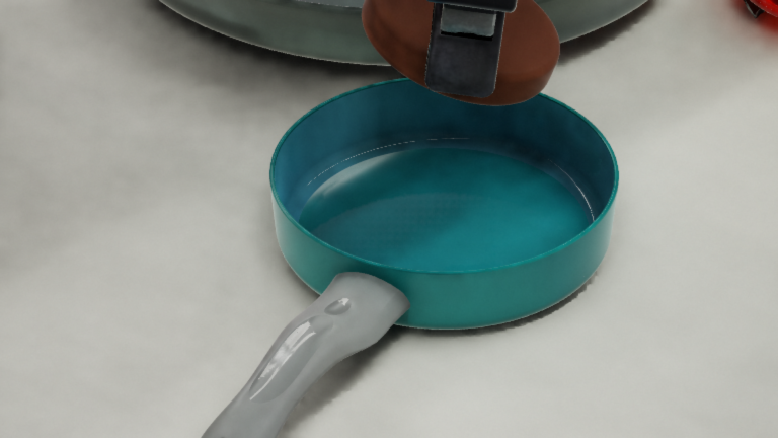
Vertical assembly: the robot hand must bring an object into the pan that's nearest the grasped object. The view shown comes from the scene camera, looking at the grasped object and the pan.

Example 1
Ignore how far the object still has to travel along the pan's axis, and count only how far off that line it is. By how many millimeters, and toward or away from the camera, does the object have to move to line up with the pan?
24.4 mm toward the camera.
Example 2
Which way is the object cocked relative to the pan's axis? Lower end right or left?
Left
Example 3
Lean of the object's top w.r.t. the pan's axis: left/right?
Right
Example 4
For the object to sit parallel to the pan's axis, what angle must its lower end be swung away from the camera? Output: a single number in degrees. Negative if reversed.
-1
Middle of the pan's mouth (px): (444, 169)
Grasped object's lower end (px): (454, 46)
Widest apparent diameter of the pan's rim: 340 px
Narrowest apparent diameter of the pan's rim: 193 px
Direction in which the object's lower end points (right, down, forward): [-0.33, 0.75, 0.58]
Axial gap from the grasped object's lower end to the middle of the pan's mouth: 31.6 mm
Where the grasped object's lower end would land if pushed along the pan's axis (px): (453, 127)
